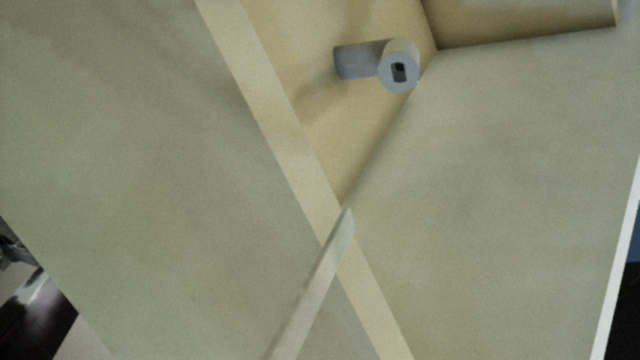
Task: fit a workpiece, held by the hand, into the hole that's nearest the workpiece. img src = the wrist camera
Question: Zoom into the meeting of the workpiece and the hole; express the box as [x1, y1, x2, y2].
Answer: [170, 0, 520, 350]
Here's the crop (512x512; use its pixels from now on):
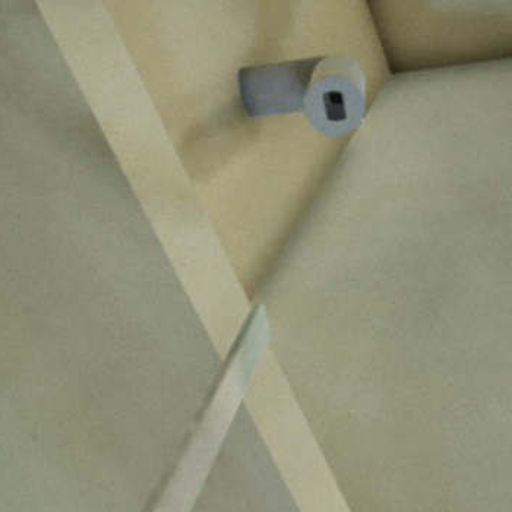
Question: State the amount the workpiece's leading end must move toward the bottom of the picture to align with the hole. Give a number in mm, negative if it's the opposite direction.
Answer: 3.1
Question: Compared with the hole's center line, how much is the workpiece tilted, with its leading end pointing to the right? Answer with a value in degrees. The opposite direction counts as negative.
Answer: 5
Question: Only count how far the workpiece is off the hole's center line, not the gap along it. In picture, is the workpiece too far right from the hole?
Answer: No
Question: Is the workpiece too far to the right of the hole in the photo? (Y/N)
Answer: N
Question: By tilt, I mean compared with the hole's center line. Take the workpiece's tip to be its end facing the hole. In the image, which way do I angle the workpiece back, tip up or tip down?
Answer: Tip up
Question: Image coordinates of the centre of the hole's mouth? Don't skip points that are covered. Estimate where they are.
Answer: (334, 106)
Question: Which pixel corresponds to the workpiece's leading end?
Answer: (262, 318)
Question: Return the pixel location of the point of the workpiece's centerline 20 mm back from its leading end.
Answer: (228, 377)
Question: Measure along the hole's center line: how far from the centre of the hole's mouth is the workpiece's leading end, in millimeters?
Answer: Hard to tell from nearly end-on: probably 145 to 175 mm. A look from the side would help.
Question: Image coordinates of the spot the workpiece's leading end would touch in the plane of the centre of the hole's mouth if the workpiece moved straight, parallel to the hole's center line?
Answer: (317, 94)
